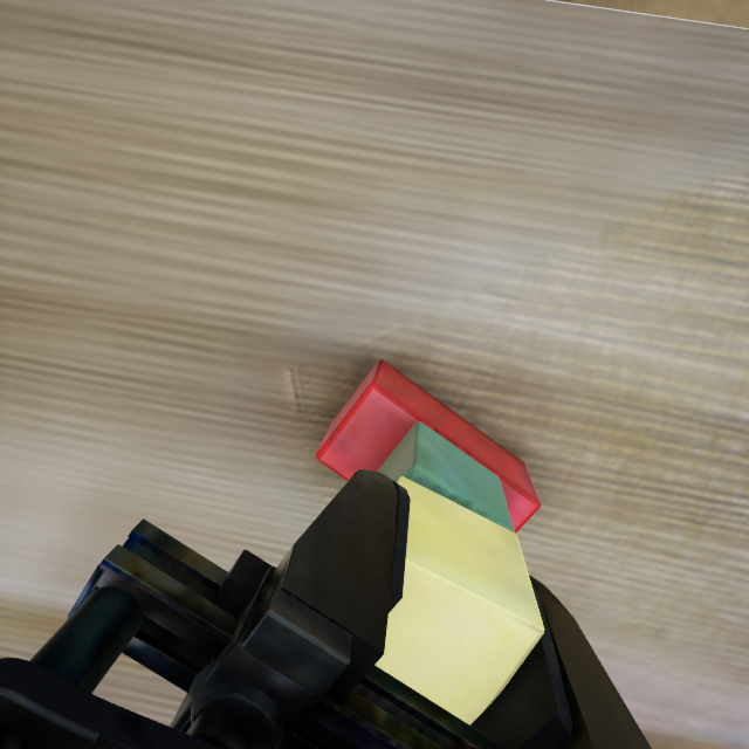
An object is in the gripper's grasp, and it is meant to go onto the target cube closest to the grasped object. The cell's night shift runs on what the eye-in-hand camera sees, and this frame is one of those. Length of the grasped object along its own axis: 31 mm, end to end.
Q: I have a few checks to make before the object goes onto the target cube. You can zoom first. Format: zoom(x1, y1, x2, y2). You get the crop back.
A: zoom(250, 379, 620, 749)
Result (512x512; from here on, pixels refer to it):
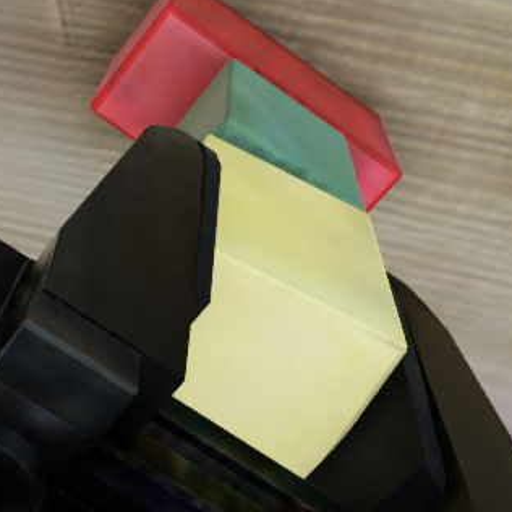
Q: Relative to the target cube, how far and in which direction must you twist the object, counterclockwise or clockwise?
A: Twist it 9° clockwise.
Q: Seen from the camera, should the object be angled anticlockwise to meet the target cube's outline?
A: No
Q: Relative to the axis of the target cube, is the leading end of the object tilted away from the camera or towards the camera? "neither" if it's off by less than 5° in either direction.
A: neither
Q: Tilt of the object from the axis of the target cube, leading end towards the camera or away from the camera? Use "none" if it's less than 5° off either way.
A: none
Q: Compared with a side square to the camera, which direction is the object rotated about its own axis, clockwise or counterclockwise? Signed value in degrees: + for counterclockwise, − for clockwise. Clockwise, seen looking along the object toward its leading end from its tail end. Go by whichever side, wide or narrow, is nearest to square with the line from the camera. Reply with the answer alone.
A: -28
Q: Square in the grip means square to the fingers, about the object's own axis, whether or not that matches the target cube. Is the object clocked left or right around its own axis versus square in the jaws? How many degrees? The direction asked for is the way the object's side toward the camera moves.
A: Left, 7°
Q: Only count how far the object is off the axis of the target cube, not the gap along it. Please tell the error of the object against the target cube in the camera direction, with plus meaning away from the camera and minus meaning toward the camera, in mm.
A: -0.8 mm
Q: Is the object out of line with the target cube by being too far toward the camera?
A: Yes
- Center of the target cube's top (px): [246, 228]
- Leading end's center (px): [246, 242]
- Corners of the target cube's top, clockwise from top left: [228, 116], [370, 216], [262, 332], [127, 240]
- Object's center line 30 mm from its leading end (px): [246, 379]
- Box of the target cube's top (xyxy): [127, 116, 370, 332]
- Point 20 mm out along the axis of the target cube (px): [246, 306]
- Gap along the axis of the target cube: 5.2 mm
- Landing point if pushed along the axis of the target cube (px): [246, 224]
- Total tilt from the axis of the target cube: 1°
